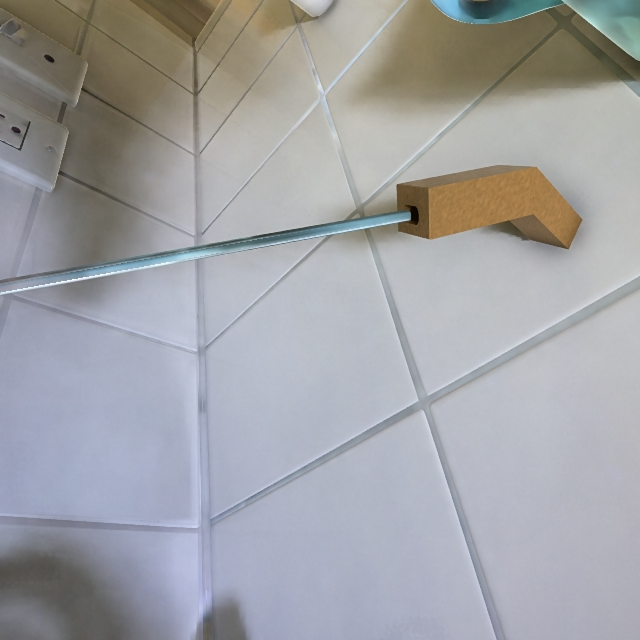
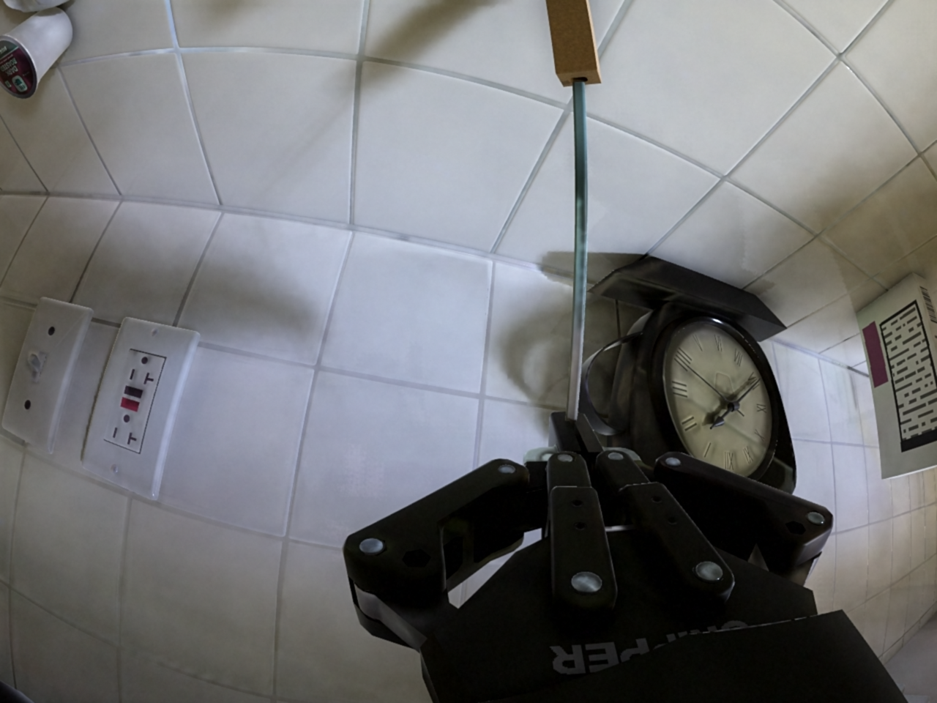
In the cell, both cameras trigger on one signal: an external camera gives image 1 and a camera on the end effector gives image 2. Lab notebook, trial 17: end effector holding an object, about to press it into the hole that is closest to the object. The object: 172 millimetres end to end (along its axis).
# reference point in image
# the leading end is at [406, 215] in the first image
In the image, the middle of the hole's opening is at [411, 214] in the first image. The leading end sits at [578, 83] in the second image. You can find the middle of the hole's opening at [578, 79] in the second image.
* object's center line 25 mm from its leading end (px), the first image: [323, 230]
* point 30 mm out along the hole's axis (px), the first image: [313, 236]
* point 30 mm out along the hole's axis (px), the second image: [586, 157]
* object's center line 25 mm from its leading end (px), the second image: [580, 147]
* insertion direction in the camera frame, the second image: [-0.06, -0.97, -0.24]
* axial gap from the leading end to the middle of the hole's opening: 1 mm
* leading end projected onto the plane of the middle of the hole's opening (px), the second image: [577, 79]
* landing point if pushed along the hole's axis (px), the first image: [410, 214]

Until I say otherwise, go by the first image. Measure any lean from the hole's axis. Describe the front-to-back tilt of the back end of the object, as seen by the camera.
Leaning away from the camera
